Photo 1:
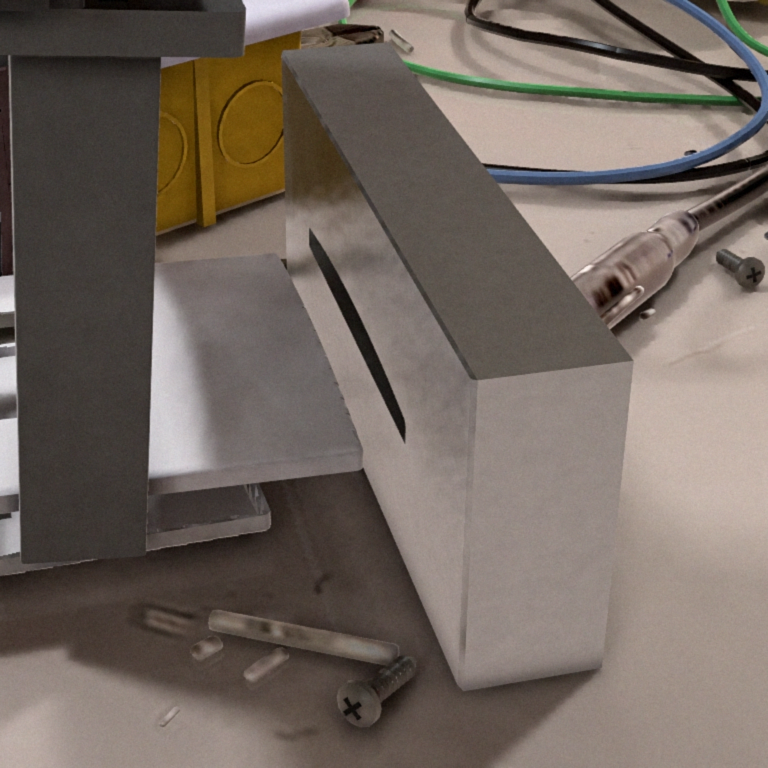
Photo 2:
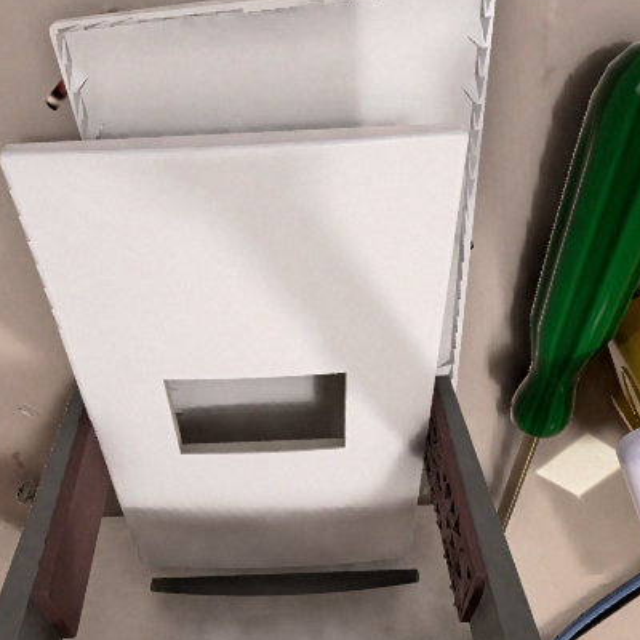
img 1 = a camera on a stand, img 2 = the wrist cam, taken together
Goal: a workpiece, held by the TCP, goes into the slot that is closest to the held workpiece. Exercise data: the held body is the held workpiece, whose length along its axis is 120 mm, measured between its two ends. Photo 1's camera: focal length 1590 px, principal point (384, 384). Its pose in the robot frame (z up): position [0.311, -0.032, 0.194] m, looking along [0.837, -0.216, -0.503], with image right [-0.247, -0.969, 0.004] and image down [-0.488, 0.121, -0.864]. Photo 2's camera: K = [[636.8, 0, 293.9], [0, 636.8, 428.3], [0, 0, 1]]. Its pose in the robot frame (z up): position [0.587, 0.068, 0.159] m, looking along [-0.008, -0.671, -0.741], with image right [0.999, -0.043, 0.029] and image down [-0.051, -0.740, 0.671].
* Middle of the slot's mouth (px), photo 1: (352, 317)
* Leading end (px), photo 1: (316, 343)
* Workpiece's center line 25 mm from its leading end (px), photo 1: (188, 356)
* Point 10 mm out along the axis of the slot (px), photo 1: (301, 323)
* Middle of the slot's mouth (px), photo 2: (284, 584)
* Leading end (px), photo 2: (275, 559)
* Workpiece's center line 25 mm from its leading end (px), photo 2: (269, 505)
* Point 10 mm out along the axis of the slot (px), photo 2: (282, 564)
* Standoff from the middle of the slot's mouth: 7.6 mm
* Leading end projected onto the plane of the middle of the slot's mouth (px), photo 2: (276, 574)
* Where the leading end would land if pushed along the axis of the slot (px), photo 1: (354, 338)
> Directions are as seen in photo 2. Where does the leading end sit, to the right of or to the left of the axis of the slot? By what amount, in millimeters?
2.0 mm left
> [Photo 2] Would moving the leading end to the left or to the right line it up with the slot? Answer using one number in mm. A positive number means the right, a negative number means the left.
2.0
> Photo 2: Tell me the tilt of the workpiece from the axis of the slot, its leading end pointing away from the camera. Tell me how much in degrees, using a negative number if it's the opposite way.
1
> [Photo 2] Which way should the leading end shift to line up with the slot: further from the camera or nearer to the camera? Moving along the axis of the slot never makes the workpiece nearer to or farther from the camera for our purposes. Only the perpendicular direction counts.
Nearer
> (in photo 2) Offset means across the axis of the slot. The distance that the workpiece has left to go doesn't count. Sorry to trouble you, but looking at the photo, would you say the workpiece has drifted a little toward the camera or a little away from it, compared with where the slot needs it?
away
